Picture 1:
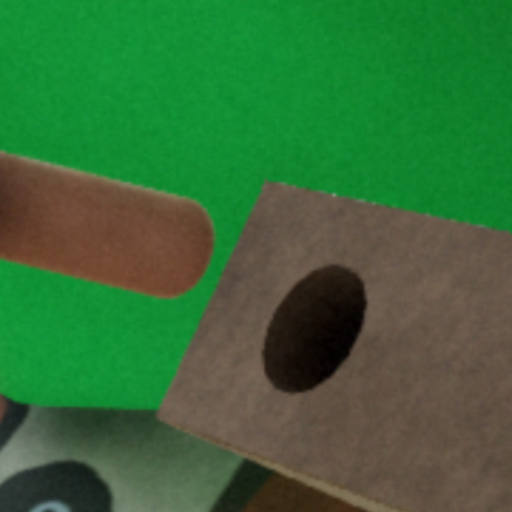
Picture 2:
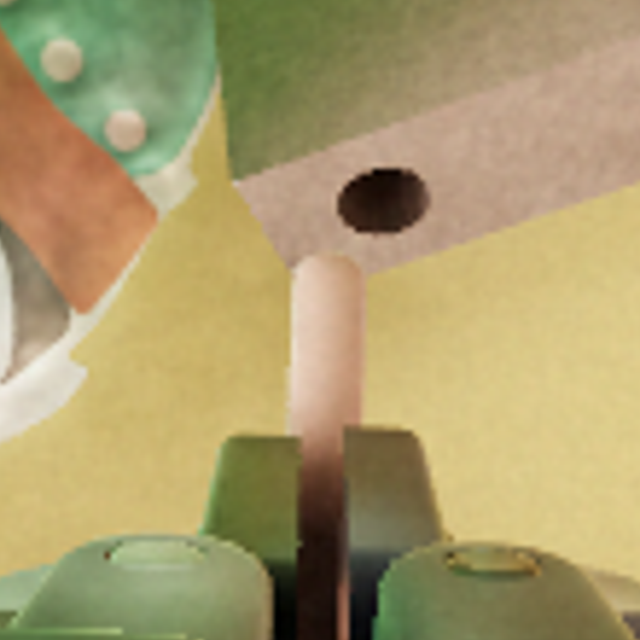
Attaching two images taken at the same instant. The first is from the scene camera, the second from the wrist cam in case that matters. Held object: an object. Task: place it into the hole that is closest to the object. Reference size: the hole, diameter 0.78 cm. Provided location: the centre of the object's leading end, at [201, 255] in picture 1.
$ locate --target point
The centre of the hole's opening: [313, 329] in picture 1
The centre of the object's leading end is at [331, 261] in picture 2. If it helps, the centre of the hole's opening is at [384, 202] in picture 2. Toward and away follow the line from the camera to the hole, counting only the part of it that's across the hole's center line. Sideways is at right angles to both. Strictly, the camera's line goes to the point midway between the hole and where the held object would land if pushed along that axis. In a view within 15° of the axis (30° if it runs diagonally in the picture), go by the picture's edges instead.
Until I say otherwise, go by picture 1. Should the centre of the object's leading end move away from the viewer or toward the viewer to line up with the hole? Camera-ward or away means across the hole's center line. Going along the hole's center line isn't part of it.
toward

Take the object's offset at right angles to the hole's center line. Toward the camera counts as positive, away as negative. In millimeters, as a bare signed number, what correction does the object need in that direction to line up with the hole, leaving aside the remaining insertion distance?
5

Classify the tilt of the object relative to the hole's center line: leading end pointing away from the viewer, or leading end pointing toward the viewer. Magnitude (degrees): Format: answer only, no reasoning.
toward, 11 degrees

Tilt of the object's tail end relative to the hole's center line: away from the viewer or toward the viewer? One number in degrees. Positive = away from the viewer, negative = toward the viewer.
11

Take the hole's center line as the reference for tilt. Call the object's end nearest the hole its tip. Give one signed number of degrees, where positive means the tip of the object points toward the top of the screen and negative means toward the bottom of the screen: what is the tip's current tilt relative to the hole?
10

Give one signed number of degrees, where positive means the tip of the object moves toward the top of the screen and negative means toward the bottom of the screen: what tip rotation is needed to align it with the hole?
-10
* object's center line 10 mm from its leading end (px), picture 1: [46, 216]
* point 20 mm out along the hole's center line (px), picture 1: [51, 205]
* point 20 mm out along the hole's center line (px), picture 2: [416, 386]
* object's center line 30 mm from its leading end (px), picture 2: [319, 610]
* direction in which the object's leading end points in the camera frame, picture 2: [0.01, -0.91, 0.41]
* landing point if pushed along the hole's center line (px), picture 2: [323, 209]
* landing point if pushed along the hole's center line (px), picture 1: [274, 290]
